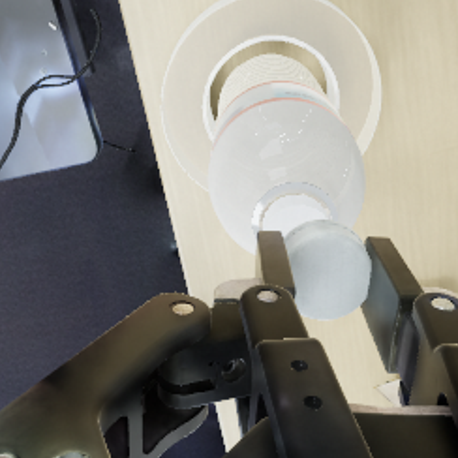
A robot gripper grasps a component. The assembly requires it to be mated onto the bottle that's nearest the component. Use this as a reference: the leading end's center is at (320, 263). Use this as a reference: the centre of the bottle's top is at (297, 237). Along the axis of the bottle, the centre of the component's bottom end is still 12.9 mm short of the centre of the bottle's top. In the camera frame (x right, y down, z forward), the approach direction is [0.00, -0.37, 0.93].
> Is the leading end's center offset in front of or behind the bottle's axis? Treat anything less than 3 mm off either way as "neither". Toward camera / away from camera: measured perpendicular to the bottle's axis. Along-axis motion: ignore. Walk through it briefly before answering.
Leading end at (320, 263), bottle at (297, 237)
Gap along the axis ≈ 12.9 mm
Pushed straight on, it lands at (315, 243)
Its miss has a component of 10.2 px away from the viewer
Scale that way ≈ 2.78 px/mm
Offset = 10.2 / 2.78 = 3.7 mm
Answer: Behind
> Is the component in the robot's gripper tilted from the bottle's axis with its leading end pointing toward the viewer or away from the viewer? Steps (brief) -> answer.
If it were straight, the component would be seen about 30° from end-on
It's seen about 24° from end-on
Its rear end leans 30 - 24 = 6° toward the viewer, so its leading end points away from the viewer
Answer: Away
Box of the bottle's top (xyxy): [263, 205, 332, 267]
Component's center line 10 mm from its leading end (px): (325, 276)
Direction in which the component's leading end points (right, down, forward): [-0.01, -0.27, 0.96]
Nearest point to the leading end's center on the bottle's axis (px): (301, 256)
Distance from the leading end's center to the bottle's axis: 6.2 mm
